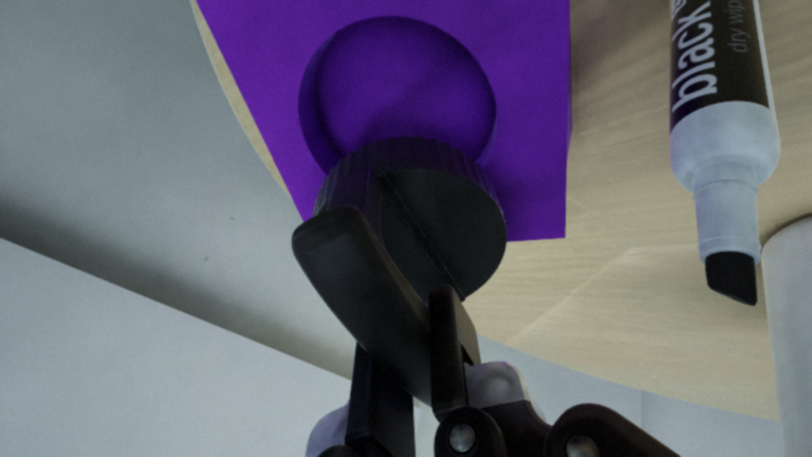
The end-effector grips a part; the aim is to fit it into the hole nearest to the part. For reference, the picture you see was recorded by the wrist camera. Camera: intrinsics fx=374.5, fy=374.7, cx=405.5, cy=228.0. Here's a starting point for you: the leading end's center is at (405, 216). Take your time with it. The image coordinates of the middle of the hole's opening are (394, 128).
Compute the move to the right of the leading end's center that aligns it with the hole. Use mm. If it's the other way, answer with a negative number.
-15.1
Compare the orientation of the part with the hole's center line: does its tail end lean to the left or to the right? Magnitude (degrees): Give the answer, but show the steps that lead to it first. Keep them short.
Leading end at (405, 216)
50 mm back along its center line: (414, 324)
If it were straight, that would be at (376, 319)
The difference has a component of 37.5 px to the right
At about 3.47 px/mm, that's 37.5 / 3.47 = 10.8 mm
Its tail end leans asin(10.8 / 50) = 12° that way, so its leading end points to the left
Final answer: right, 12°
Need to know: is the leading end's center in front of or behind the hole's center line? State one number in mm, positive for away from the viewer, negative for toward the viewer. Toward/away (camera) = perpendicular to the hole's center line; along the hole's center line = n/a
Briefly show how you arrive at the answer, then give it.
Leading end at (405, 216), hole at (394, 128)
Gap along the axis ≈ 9.2 mm
Pushed straight in, it lands at (409, 203)
Its miss has a component of 64.5 px away from the viewer
Scale that way ≈ 2.26 px/mm
Offset = 64.5 / 2.26 = 28.5 mm
Final answer: 28.5
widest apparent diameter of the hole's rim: 205 px
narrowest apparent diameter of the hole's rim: 187 px
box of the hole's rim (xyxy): [298, 16, 497, 210]
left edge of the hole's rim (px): (298, 92)
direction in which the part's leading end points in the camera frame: [-0.05, -0.64, 0.77]
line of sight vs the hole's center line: 26°
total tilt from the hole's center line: 13°
